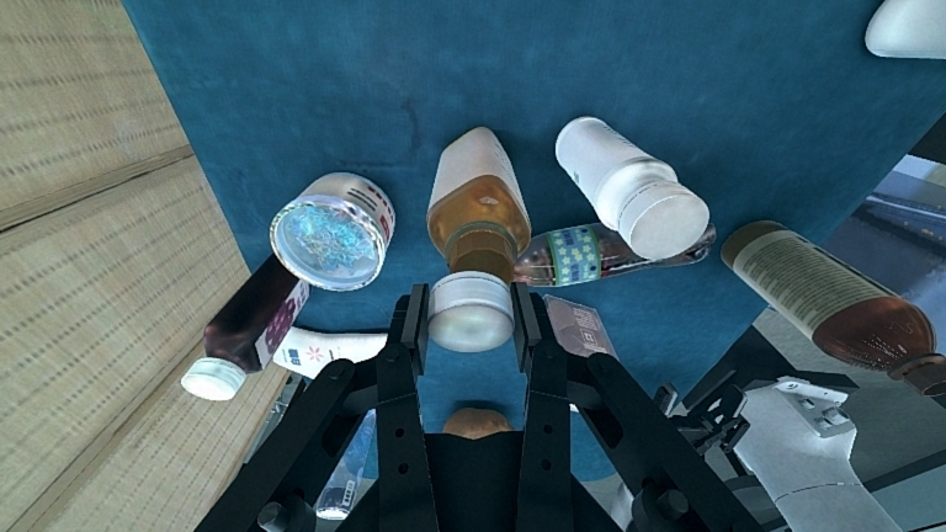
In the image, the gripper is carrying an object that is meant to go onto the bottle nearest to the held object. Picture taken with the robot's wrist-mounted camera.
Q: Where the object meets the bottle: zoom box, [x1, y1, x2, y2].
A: [400, 220, 560, 380]
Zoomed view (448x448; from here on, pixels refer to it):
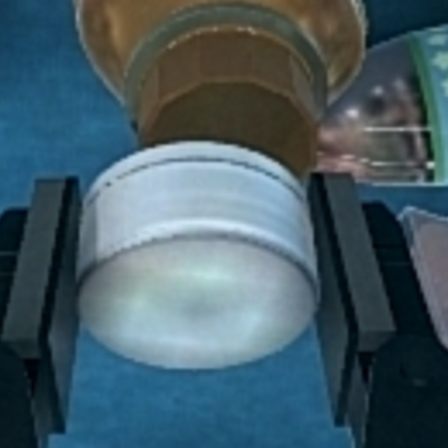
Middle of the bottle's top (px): (229, 149)
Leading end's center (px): (195, 220)
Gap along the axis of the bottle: 15 mm
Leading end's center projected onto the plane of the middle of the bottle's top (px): (195, 165)
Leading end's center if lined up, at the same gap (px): (232, 204)

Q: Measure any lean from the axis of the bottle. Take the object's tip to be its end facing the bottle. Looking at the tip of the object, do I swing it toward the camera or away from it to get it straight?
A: Away

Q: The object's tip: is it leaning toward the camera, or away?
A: toward

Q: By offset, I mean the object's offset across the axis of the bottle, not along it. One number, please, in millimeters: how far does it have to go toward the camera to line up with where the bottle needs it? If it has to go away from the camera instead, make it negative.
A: +4 mm
